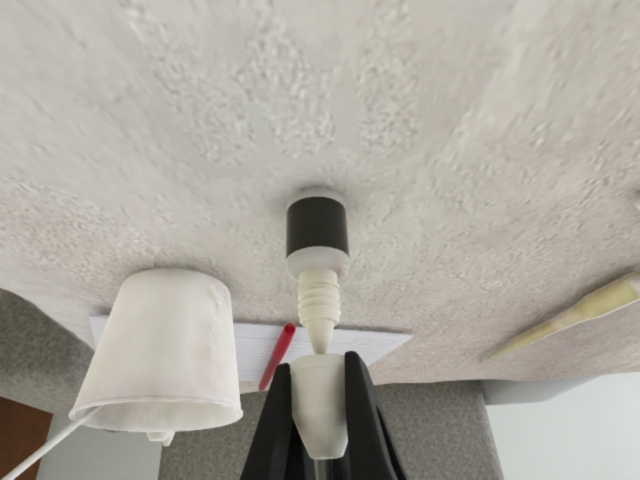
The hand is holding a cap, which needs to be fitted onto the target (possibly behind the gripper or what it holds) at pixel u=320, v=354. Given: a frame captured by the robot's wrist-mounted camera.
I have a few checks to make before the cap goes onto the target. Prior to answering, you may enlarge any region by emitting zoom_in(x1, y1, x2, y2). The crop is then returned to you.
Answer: zoom_in(260, 320, 420, 480)
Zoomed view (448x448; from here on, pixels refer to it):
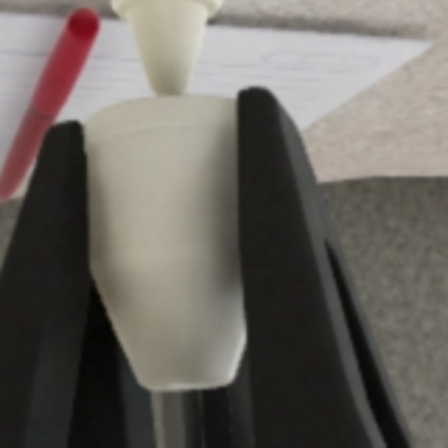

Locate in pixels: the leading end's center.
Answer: x=172, y=120

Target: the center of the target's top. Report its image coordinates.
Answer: x=170, y=95

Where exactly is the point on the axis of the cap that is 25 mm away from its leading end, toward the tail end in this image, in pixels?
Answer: x=186, y=378

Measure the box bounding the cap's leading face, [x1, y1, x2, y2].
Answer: [83, 93, 261, 144]

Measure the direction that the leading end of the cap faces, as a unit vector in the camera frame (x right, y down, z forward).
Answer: [-0.05, -0.85, 0.53]

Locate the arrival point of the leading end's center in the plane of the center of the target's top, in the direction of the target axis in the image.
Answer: x=171, y=100

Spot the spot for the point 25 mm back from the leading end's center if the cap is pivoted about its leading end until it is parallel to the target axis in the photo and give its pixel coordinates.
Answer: x=188, y=378

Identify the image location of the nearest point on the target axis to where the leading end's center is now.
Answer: x=171, y=116

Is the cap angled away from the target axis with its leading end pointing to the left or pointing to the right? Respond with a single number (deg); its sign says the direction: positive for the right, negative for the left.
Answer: 0

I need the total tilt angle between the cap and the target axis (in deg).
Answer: 1°
